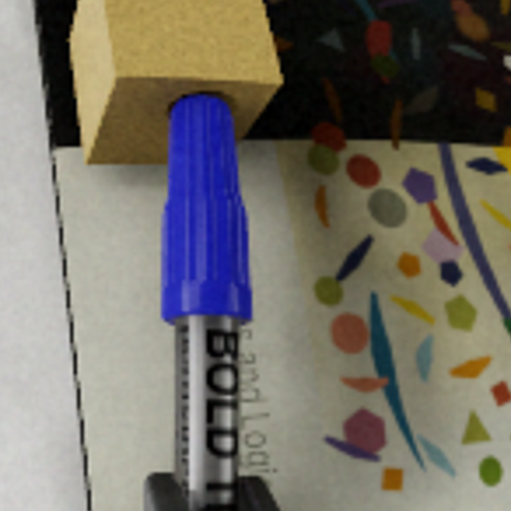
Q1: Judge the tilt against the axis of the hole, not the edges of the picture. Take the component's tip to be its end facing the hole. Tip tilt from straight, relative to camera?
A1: 3° toward the camera.
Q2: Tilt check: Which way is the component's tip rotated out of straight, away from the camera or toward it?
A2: The tip is rotated 3° toward the camera.
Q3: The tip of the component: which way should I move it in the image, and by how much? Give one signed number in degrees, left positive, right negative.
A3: 7°
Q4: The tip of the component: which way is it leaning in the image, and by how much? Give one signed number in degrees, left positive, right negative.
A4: -7°
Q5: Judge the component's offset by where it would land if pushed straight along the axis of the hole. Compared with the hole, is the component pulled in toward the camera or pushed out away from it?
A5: Pulled in
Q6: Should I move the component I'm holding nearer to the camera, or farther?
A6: I should move it farther.
